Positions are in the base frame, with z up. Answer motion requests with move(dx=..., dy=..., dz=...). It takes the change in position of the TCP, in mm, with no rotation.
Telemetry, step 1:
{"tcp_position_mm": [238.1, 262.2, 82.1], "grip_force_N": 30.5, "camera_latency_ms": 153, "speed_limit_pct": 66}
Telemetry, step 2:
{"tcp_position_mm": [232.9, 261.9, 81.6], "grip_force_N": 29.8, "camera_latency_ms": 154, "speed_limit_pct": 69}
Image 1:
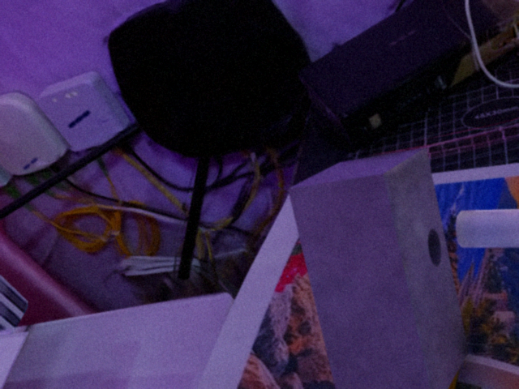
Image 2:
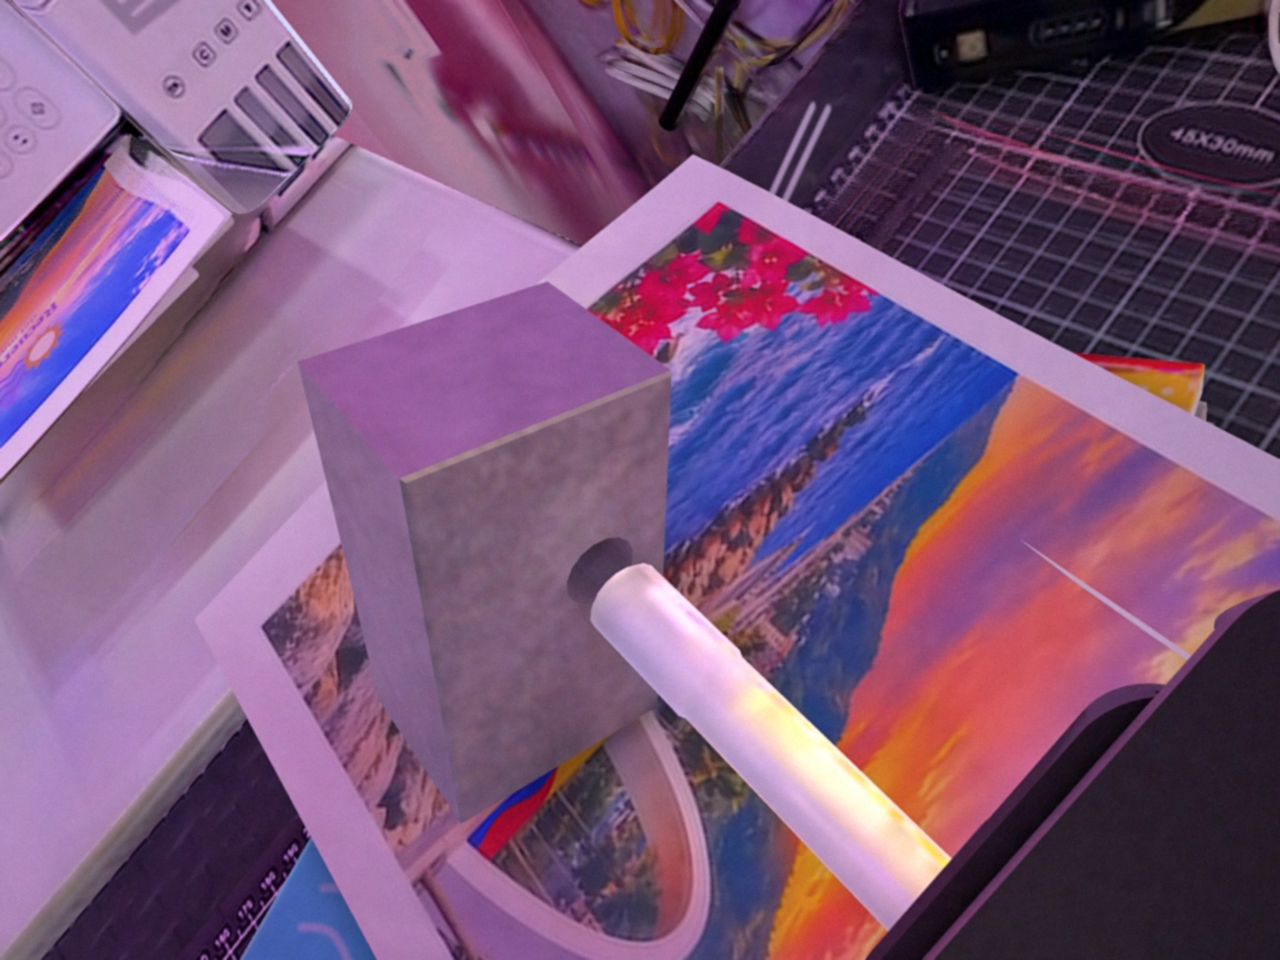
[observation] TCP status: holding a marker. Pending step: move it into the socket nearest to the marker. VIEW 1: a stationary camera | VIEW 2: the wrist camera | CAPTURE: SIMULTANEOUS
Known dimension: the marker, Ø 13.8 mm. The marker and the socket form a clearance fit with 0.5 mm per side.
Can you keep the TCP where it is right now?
move(dx=0.0, dy=0.0, dz=0.0)
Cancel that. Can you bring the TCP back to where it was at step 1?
move(dx=5.2, dy=0.3, dz=0.5)
